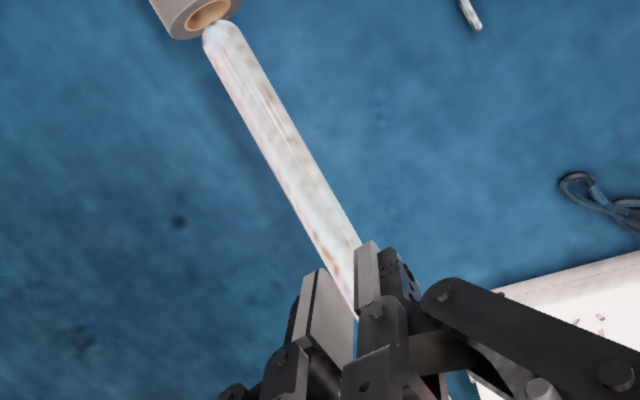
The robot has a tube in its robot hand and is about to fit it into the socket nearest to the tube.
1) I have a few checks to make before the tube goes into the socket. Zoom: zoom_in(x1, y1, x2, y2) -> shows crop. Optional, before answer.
zoom_in(130, 0, 330, 200)
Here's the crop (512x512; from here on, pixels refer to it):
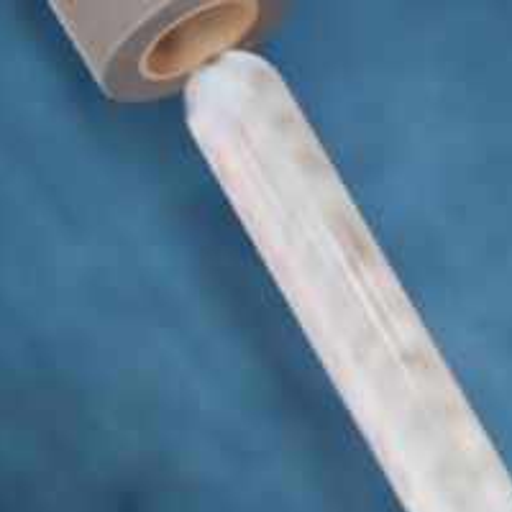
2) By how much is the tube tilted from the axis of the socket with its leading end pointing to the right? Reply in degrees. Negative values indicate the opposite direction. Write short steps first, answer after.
Leading end at x=211, y=61
50 mm back along its center line: x=381, y=360
If it were straight, that would be at x=391, y=359
The difference has a component of 9.1 px to the left
At about 6.99 px/mm, that's 9.1 / 6.99 = 1.3 mm
Its tail end leans asin(1.3 / 50) = 1° that way, so its leading end points to the right
Answer: +1
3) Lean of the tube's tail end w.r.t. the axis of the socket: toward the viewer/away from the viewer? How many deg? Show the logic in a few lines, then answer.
If it were straight, the tube would be seen about 70° from end-on
It's seen about 65° from end-on
Its tail end leans 70 - 65 = 5° toward the viewer, so its leading end points away from the viewer
Answer: 5° toward
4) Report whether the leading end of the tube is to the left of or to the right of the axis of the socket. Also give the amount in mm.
0.1 mm left
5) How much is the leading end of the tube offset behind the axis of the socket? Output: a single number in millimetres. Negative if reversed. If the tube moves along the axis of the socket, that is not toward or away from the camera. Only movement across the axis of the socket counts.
-2.8
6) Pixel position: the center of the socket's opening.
x=198, y=39
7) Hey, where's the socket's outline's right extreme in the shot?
x=249, y=8
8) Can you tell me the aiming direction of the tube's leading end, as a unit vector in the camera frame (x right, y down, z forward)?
[-0.49, -0.87, 0.06]
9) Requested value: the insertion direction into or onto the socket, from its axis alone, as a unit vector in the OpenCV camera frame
[-0.52, -0.86, -0.02]
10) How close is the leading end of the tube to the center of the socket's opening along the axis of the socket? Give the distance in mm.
4.8 mm
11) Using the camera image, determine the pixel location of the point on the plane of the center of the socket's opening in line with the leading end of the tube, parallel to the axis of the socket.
x=194, y=32
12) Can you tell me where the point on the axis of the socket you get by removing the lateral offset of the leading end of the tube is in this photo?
x=216, y=67
